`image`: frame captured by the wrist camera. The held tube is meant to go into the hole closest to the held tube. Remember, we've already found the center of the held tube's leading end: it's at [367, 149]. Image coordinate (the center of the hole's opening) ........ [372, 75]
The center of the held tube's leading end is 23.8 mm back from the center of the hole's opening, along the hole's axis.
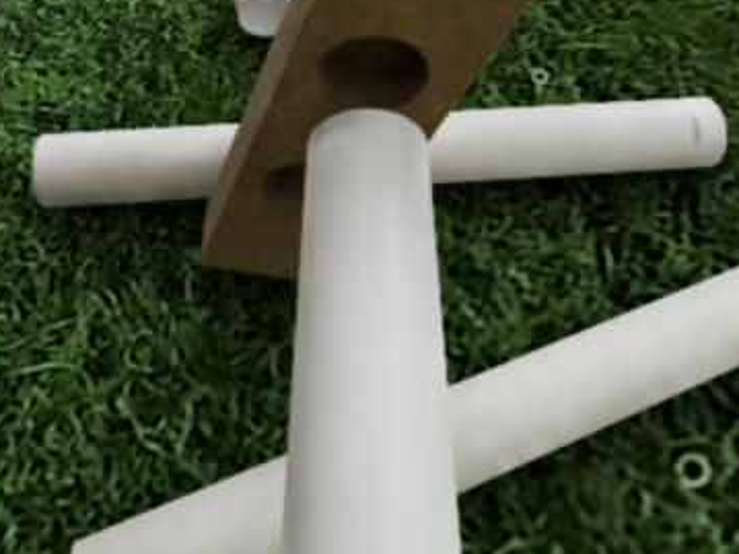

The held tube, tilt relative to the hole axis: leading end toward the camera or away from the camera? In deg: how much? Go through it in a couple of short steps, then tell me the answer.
Leading end at [367, 149]
50 mm back along its center line: [368, 339]
If it were straight, that would be at [374, 348]
The difference has a component of 8.3 px toward the camera
At about 1.96 px/mm, that's 8.3 / 1.96 = 4.2 mm
Its back end leans asin(4.2 / 50) = 5° that way, so its leading end points away from the camera
Answer: Away, 5°
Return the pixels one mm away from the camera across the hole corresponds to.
2.5
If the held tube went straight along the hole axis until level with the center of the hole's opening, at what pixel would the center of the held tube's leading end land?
[365, 76]
